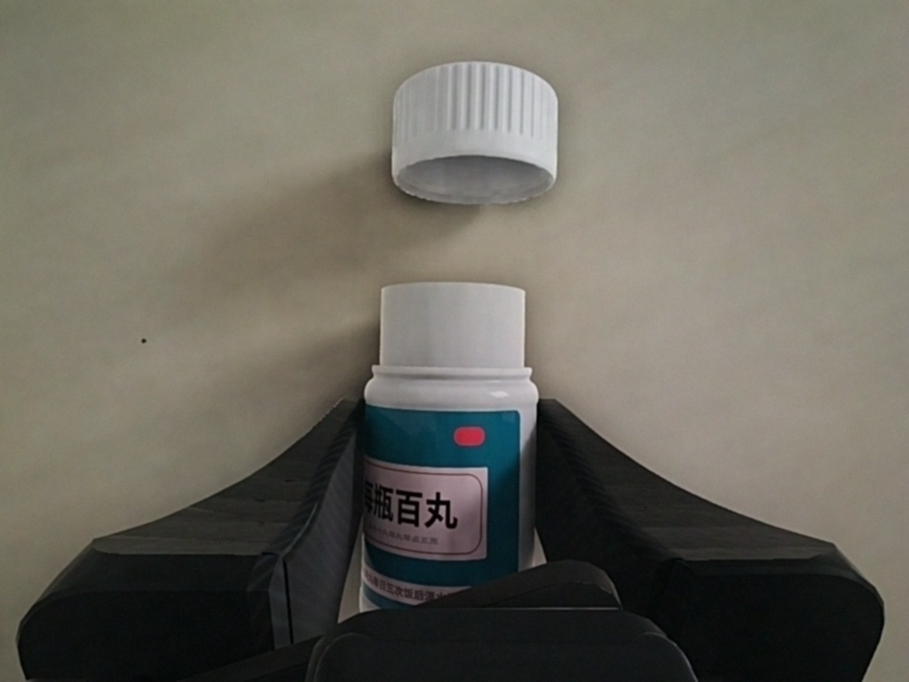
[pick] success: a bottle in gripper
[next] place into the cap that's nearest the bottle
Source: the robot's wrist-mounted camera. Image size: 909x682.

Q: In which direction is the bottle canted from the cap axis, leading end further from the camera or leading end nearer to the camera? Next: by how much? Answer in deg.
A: further, 1°
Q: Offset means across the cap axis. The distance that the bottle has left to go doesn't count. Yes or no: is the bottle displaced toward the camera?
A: Yes
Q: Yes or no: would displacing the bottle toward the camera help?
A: No
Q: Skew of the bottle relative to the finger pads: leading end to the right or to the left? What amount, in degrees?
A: 0°
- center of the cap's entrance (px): (473, 183)
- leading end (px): (453, 291)
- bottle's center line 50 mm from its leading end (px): (448, 527)
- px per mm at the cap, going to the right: 4.6
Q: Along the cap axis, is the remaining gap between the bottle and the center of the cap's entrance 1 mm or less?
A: no
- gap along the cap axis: 24 mm
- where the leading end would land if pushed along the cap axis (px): (455, 179)
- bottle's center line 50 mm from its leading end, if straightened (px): (447, 527)
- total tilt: 1°
